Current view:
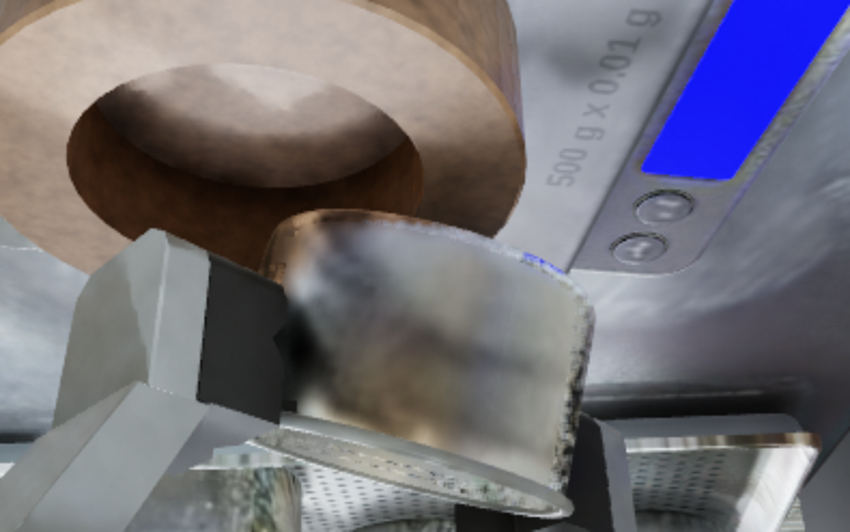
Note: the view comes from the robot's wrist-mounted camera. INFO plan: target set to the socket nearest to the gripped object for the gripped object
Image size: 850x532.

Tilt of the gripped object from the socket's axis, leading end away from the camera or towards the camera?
Towards
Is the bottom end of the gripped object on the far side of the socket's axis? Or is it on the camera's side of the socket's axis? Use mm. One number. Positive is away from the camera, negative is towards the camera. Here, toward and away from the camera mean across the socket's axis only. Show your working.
Leading end at [434, 269], socket at [248, 182]
Gap along the axis ≈ 10.6 mm
Pushed straight in, it lands at [433, 195]
Its miss has a component of 5.6 px away from the camera
Scale that way ≈ 4.71 px/mm
Offset = 5.6 / 4.71 = 1.2 mm
Answer: 1.2
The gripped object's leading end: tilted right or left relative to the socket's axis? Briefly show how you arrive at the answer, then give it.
Leading end at [434, 269]
20 mm back along its center line: [392, 435]
If it were straight, that would be at [437, 428]
The difference has a component of 41.2 px left
At about 9.03 px/mm, that's 41.2 / 9.03 = 4.6 mm
Its rear end leans asin(4.6 / 20) = 13° that way, so its leading end points right
Answer: Right
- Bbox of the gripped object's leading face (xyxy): [276, 204, 597, 323]
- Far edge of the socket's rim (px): [256, 272]
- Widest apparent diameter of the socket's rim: 360 px
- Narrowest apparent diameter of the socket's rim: 206 px
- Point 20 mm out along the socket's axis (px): [234, 328]
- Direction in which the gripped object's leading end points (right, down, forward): [0.25, -0.92, 0.30]
